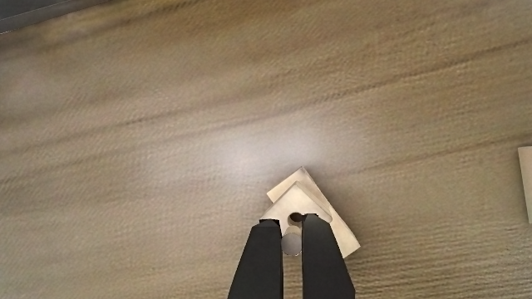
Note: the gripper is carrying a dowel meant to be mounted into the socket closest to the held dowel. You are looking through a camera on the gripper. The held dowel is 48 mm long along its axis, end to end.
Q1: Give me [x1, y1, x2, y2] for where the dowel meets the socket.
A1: [240, 190, 340, 290]
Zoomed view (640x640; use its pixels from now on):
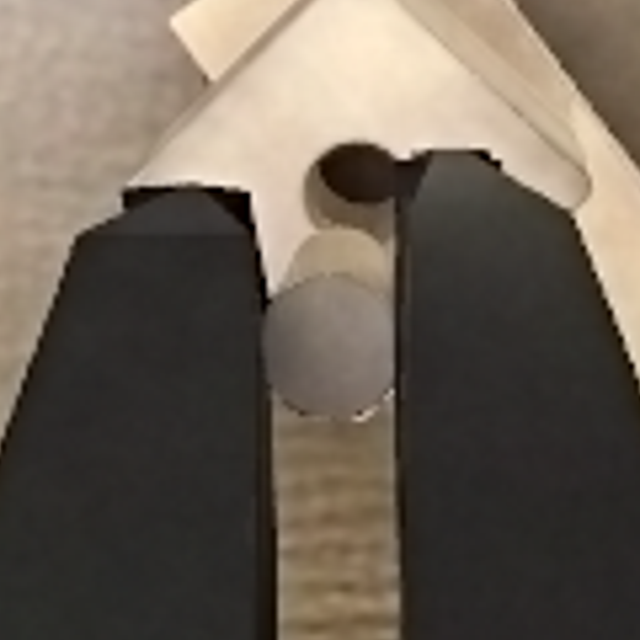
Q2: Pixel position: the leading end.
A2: [340, 282]
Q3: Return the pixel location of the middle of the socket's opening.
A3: [358, 196]
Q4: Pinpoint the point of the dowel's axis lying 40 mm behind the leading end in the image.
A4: [331, 333]
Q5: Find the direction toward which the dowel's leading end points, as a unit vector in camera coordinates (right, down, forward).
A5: [0.10, 0.17, 0.98]
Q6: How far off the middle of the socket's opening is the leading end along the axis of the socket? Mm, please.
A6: Can't tell exactly when looking along the axis: probably 0 to 19 mm. A look from the side would settle it.
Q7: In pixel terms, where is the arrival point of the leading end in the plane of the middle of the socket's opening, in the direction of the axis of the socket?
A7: [342, 269]
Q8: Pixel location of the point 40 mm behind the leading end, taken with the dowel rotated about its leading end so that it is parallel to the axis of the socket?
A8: [315, 429]
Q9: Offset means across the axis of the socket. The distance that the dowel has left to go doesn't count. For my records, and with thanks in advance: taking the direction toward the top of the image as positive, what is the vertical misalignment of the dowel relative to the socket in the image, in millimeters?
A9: -6 mm
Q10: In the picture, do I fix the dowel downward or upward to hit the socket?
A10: Fix it upward in the picture.
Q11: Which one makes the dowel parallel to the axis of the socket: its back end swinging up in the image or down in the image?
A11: down
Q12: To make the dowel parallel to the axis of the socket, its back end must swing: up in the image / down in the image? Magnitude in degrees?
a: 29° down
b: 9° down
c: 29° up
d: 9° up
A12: b
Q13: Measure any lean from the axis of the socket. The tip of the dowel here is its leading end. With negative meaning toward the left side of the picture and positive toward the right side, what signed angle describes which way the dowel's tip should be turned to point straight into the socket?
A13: +2°
